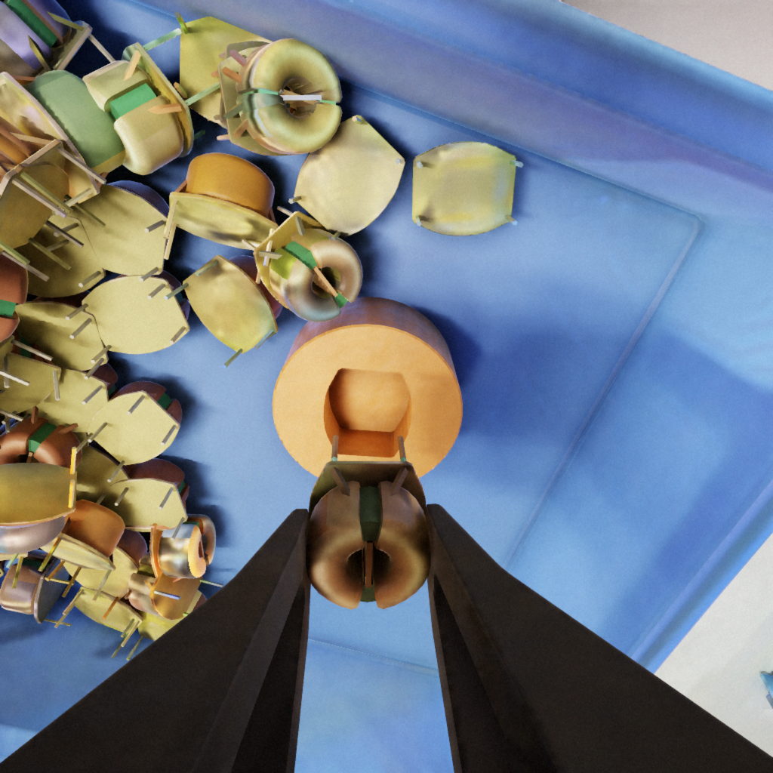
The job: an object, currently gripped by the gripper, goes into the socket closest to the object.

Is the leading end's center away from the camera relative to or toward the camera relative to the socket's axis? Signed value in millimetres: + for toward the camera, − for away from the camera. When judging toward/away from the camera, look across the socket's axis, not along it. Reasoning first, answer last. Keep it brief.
Leading end at (366, 484), socket at (367, 414)
Gap along the axis ≈ 49.0 mm
Pushed straight in, it lands at (372, 395)
Its miss has a component of 20.0 px toward the camera
Scale that way ≈ 2.56 px/mm
Offset = 20.0 / 2.56 = 7.8 mm
=> +7.8

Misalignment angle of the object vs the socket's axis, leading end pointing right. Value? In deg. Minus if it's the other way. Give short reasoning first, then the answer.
Leading end at (366, 484)
20 mm back along its center line: (368, 539)
If it were straight, that would be at (362, 539)
The difference has a component of 5.2 px right
At about 4.54 px/mm, that's 5.2 / 4.54 = 1.1 mm
Its rear end leans asin(1.1 / 20) = 3° that way, so its leading end points left
=> -3

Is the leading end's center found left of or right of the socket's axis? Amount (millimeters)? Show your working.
Leading end at (366, 484), socket at (367, 414)
Gap along the axis ≈ 49.0 mm
Pushed straight in, it lands at (372, 395)
Its miss has a component of 3.1 px right
Scale that way ≈ 2.92 px/mm
Offset = 3.1 / 2.92 = 1.1 mm
=> right, 1.1 mm

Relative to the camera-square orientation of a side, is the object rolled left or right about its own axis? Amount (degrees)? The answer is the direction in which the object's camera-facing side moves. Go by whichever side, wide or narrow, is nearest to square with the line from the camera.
right, 3°

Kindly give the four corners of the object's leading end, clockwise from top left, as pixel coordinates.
(332, 434), (402, 435), (396, 528), (332, 528)

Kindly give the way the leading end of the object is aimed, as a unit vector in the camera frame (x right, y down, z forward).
[-0.05, -0.44, 0.90]
